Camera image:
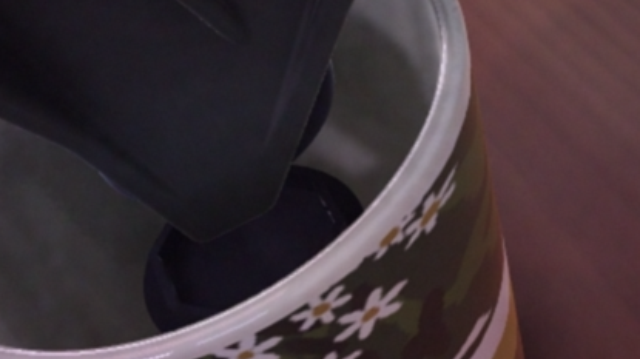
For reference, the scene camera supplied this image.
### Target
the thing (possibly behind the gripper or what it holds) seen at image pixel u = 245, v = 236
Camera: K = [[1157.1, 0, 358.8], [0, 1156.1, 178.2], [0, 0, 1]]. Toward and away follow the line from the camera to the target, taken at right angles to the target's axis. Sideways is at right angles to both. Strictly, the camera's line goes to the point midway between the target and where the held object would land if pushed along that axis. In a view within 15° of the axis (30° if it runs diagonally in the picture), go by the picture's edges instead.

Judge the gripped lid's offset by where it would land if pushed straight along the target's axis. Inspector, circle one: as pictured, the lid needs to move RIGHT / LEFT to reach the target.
Left

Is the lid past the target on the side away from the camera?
Yes

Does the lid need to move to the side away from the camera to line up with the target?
No
